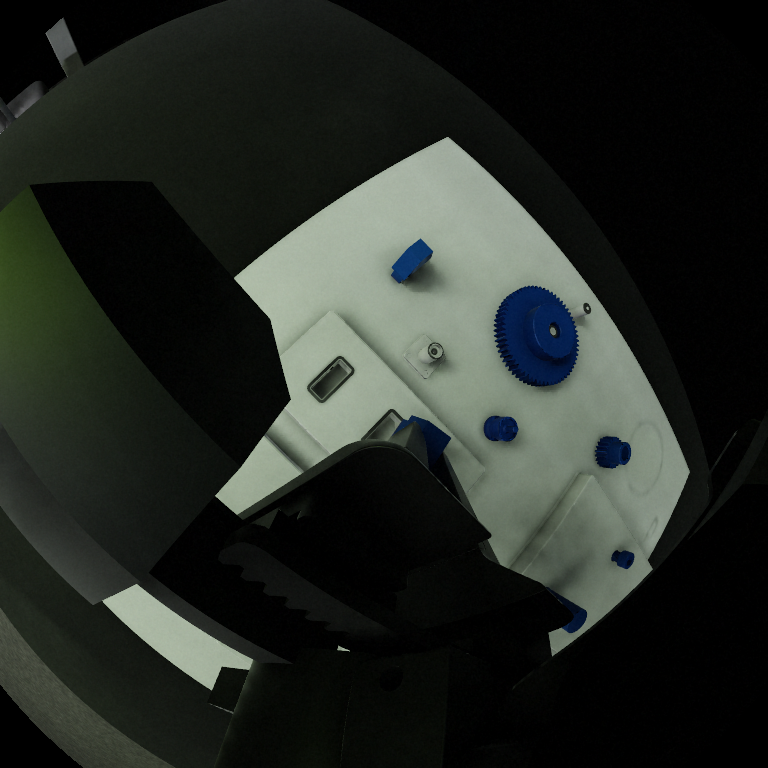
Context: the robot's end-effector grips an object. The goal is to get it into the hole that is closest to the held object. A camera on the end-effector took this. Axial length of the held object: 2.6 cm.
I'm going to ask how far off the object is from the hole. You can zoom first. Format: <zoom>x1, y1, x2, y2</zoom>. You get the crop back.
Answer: <zoom>350, 390, 450, 490</zoom>
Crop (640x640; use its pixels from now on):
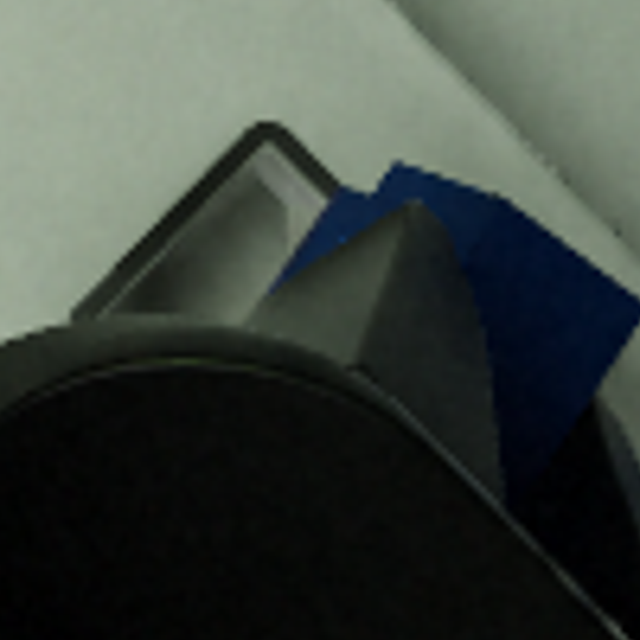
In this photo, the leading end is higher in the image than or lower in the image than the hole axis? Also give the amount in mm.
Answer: lower, 1.3 mm
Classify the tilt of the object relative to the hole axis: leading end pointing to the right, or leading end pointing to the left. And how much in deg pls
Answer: Hard to tell from this view: probably between 28° left and 1° right. A closer look or another angle would help.
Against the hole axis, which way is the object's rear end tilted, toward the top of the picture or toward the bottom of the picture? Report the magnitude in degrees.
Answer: Can't tell exactly from this view: somewhere between 1° up and 28° down. A closer look or another angle would help.
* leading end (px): (316, 314)
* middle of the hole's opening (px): (229, 284)
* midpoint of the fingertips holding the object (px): (426, 339)
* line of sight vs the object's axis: 24°
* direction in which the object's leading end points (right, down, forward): [-0.32, -0.05, 0.95]
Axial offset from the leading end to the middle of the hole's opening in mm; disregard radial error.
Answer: Hard to tell when looking along the axis: about 0 to 17 mm. A side view would help.
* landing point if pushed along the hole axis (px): (261, 301)
